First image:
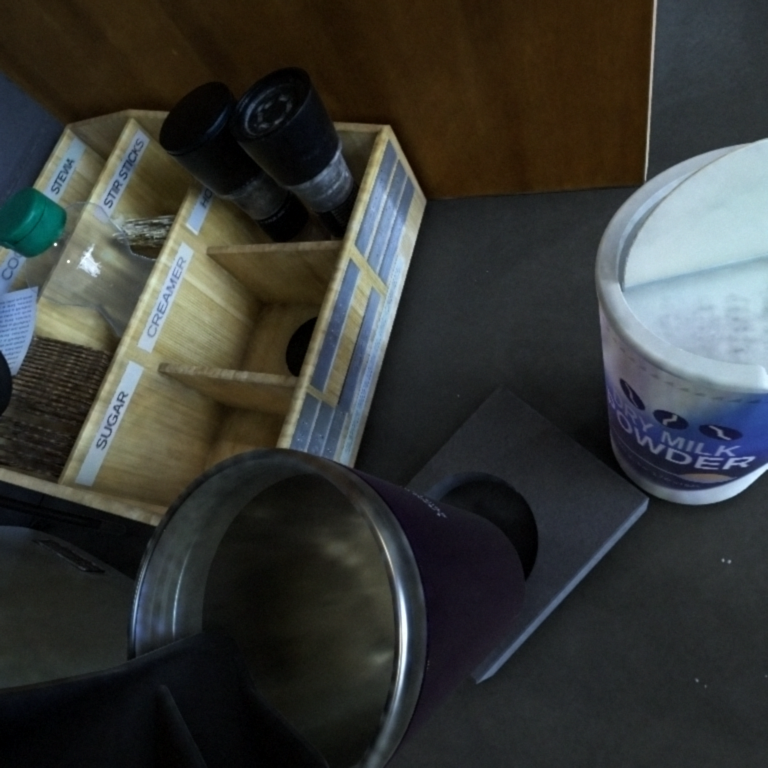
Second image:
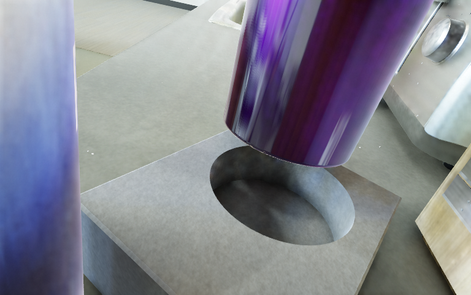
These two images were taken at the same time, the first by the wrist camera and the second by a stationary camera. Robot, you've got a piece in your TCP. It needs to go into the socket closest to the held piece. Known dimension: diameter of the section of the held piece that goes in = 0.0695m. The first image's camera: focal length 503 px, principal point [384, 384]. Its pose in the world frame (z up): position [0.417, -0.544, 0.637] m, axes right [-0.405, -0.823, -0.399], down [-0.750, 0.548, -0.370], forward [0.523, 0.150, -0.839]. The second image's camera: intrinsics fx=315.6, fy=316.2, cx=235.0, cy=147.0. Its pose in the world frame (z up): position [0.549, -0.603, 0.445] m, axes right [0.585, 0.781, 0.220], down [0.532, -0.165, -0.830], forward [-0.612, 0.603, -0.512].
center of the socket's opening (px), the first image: [470, 536]
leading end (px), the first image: [458, 579]
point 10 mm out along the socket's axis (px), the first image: [466, 533]
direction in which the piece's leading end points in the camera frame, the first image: [0.44, 0.27, 0.85]
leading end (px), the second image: [285, 134]
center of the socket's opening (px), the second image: [282, 186]
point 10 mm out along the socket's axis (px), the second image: [288, 169]
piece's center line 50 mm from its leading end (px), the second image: [320, 36]
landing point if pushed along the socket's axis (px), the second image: [276, 159]
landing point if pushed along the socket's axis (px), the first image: [466, 580]
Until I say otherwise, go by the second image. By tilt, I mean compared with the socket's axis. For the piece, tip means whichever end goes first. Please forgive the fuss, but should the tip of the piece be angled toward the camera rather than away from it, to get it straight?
No
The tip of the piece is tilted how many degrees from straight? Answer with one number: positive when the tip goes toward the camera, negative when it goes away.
+6.4°
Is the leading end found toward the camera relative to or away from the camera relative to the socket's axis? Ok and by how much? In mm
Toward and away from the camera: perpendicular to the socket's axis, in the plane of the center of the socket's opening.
away, 22 mm
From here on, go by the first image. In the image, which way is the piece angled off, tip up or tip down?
Tip up
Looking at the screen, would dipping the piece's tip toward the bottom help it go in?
Yes
